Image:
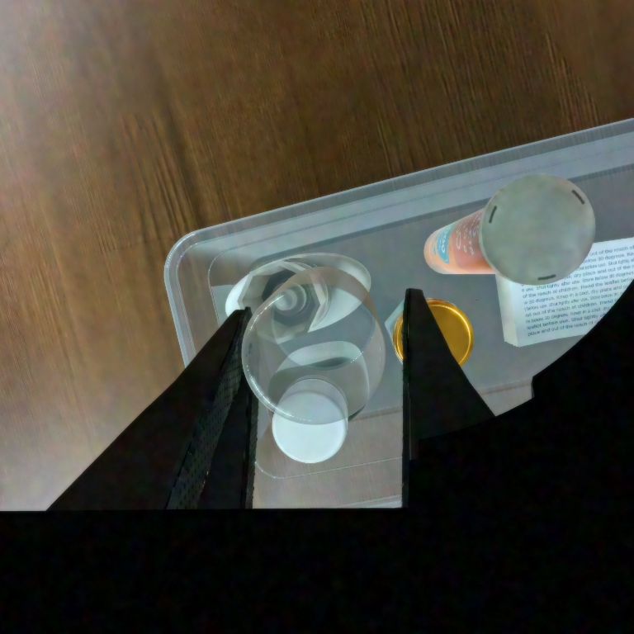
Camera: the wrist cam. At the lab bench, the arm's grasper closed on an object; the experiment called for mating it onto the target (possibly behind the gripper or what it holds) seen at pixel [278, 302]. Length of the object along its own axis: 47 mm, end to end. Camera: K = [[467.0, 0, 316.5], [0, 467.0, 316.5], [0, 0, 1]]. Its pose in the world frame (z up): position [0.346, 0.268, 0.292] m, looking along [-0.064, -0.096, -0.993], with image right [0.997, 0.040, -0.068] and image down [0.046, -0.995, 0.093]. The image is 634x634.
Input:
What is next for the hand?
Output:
Tilt the object's tail end 4° toward the top of the picture, pivoting on its leading end. Shift the object 14.1 mm left and 4.6 mm toward the top of the picture. Then guide it straight on.

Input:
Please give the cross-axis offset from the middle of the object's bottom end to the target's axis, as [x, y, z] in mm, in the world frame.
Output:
[-14.3, 4.0, 0.0]

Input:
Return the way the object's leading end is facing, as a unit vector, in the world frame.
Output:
[-0.01, 0.07, -1.00]

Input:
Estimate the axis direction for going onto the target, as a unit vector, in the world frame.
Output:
[0.00, 0.00, -1.00]

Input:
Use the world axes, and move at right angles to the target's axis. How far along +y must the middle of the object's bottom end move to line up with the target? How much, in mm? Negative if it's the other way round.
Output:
+4.0

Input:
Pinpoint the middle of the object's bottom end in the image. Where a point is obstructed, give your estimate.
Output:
[322, 319]

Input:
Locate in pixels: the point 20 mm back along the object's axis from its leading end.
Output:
[319, 332]

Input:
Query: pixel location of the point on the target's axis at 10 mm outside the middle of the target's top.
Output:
[273, 305]

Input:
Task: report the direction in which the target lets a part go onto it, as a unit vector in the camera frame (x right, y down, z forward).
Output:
[0.07, -0.09, 0.99]

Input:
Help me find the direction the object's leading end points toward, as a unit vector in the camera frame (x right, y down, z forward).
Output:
[0.06, -0.16, 0.99]

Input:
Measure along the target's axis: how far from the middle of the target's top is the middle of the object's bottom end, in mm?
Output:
Unclear when looking along the axis: about 0 to 9 mm. A look from the side would settle it.

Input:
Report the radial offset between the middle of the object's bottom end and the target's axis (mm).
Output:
14.8
